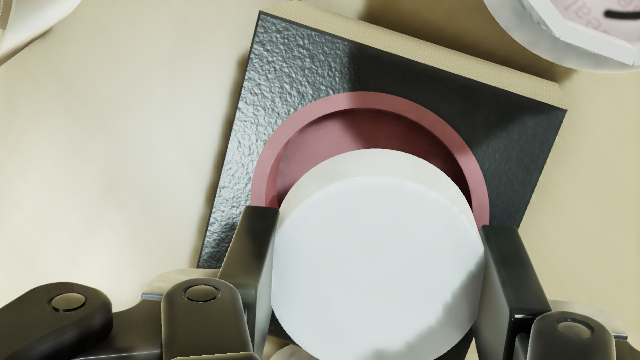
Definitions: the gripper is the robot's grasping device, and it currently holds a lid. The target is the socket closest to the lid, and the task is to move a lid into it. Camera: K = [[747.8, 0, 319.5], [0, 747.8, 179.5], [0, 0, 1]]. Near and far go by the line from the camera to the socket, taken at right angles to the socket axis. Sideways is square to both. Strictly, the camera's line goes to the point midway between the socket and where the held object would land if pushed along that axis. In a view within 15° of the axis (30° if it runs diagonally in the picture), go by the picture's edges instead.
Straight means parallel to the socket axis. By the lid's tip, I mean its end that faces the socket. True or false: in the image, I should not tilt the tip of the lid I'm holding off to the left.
True
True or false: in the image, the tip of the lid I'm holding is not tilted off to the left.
False
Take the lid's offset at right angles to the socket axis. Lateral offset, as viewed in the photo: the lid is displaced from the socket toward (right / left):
Right
